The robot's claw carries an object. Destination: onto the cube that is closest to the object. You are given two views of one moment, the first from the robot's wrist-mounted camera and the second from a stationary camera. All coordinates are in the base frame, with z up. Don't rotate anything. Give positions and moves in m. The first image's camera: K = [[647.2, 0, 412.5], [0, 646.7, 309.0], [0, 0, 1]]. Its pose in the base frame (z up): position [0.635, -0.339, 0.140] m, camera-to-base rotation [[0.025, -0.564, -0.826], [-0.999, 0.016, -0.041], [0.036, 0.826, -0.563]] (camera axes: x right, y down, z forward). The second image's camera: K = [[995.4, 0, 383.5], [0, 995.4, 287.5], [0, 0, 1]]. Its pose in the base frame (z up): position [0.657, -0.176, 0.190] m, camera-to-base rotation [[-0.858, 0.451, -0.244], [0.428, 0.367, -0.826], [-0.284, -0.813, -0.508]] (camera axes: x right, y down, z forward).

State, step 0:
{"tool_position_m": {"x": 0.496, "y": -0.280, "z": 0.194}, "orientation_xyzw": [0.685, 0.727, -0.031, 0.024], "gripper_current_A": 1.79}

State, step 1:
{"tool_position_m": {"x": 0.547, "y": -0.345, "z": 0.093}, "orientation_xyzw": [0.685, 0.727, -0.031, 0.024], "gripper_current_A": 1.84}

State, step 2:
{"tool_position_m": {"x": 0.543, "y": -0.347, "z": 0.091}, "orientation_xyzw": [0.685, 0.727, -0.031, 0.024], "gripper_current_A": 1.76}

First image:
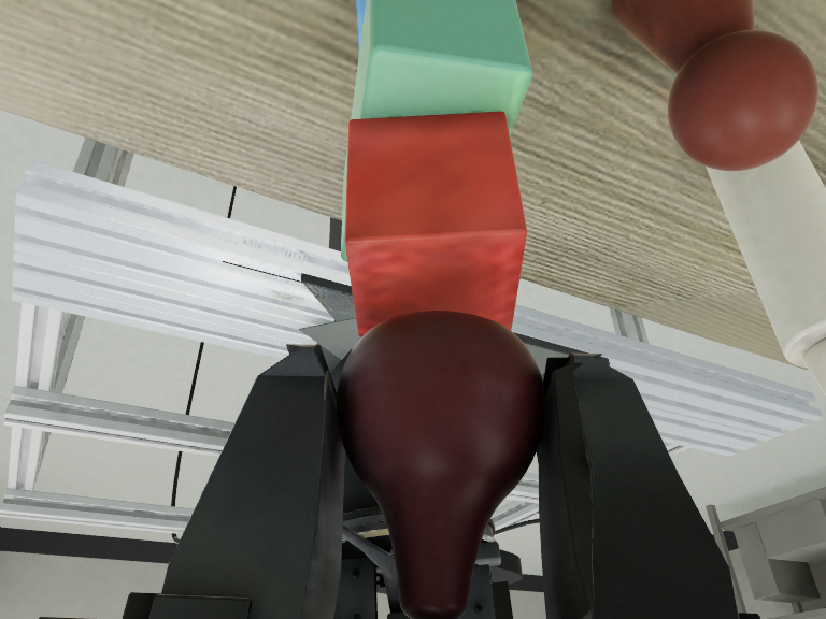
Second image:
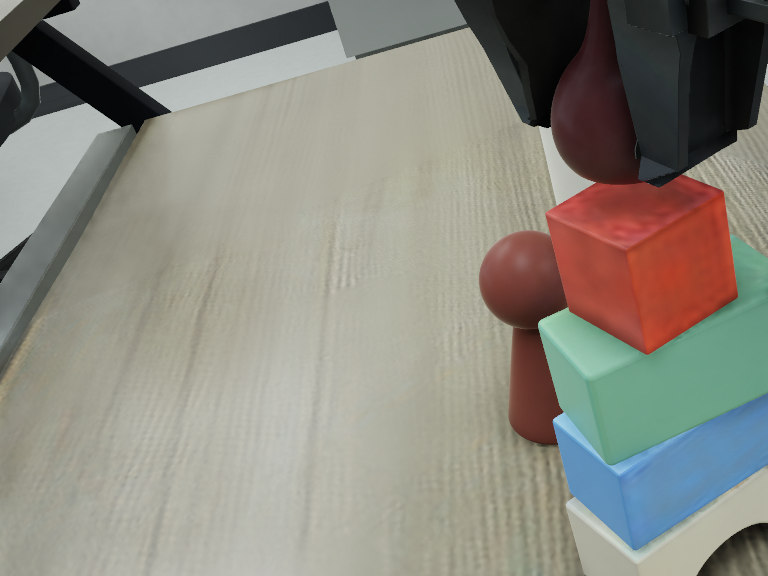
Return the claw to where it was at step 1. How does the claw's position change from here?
{"x": 0.004, "y": 0.002, "z": 0.002}
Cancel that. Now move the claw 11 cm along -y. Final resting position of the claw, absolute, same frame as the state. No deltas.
{"x": 0.543, "y": -0.457, "z": 0.091}
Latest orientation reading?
[0.685, 0.727, -0.031, 0.024]
